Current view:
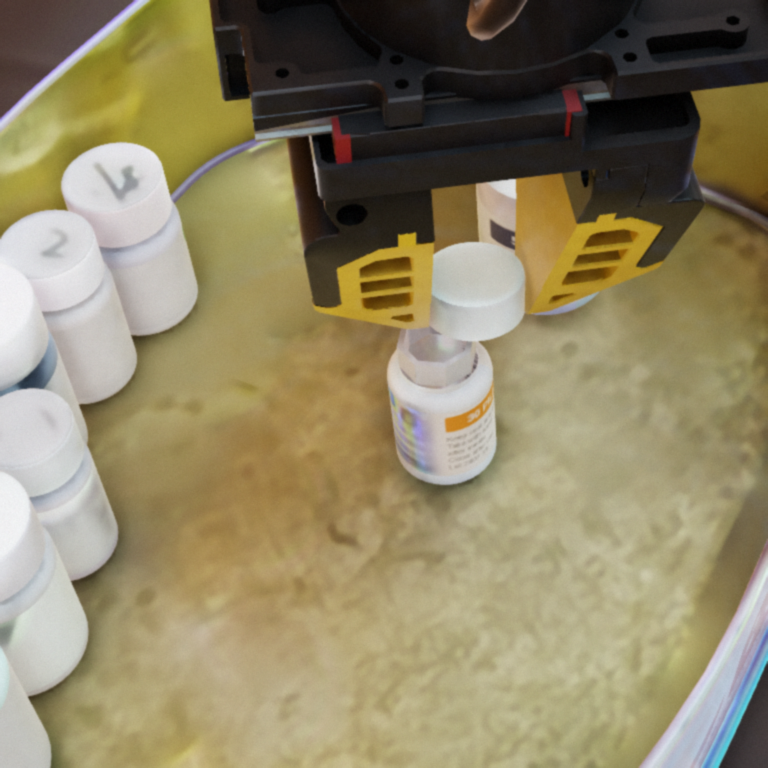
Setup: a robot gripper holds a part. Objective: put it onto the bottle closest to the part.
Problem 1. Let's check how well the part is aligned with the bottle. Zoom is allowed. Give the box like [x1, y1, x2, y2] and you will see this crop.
[320, 200, 610, 490]
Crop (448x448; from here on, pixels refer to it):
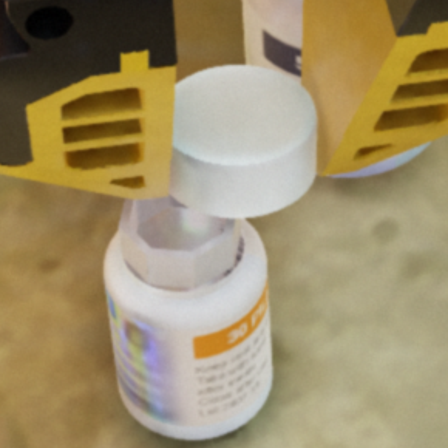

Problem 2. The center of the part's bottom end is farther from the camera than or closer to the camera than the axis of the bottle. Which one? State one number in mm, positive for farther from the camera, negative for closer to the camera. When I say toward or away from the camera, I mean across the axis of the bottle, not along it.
3.8

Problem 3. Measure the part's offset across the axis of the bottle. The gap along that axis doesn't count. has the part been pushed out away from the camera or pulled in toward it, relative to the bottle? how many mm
pushed out away from the camera, 3.8 mm

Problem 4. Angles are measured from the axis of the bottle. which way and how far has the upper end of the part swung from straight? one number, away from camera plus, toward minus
+7°

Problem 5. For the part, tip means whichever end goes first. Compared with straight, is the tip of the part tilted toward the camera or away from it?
The tip is tilted 7° toward the camera.
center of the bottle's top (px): [180, 213]
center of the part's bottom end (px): [237, 168]
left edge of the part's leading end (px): [158, 172]
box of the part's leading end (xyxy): [158, 118, 316, 220]
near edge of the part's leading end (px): [242, 220]
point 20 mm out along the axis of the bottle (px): [171, 123]
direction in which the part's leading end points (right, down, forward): [0.05, 0.73, 0.68]
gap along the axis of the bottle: 5.1 mm
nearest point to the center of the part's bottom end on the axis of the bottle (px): [178, 191]
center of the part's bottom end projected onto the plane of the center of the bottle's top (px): [238, 190]
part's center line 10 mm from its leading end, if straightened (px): [234, 122]
